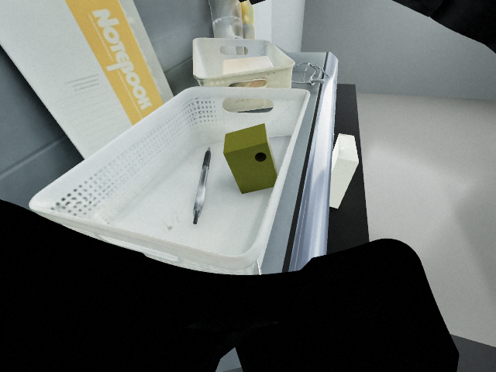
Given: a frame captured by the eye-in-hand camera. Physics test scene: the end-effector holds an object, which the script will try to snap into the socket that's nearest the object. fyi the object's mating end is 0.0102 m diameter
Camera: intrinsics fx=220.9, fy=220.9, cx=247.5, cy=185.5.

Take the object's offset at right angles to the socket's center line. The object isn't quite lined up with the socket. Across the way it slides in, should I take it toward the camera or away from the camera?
away
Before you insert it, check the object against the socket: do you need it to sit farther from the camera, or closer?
Farther
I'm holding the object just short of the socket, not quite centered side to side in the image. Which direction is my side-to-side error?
Leftward.
